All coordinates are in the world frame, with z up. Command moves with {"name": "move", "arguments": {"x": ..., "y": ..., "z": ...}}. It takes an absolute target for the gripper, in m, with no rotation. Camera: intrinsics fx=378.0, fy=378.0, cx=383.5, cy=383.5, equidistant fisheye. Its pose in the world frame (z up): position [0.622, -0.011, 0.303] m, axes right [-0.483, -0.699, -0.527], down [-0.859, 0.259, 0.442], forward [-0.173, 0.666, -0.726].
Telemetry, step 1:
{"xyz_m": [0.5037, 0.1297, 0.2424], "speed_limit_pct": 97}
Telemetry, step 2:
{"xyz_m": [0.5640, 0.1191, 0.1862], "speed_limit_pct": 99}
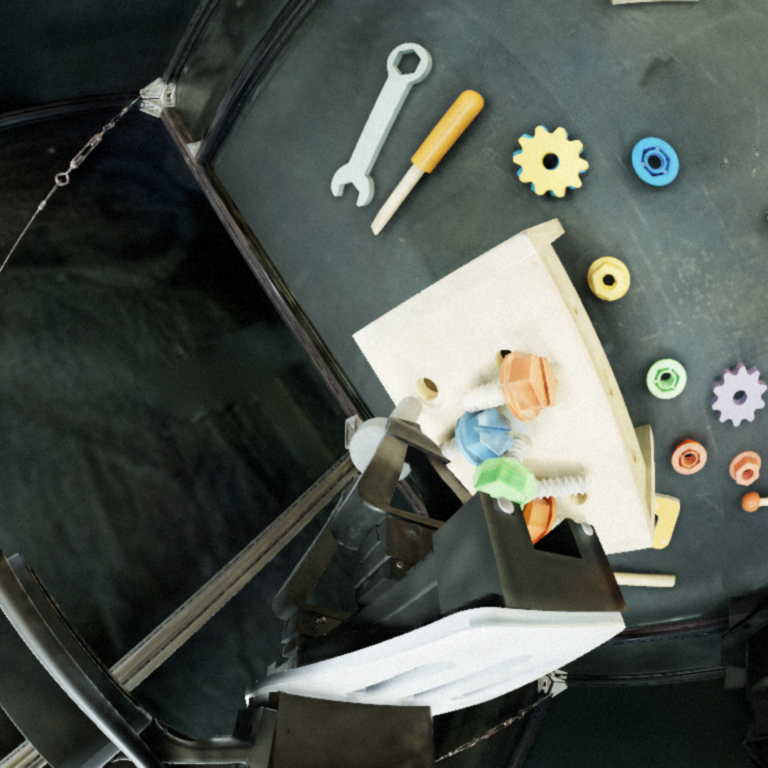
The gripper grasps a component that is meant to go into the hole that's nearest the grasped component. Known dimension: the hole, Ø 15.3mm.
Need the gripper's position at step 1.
[0.5037, 0.1297, 0.2424]

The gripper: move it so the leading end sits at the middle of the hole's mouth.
{"name": "move", "arguments": {"x": 0.5679, "y": 0.1111, "z": 0.1755}}
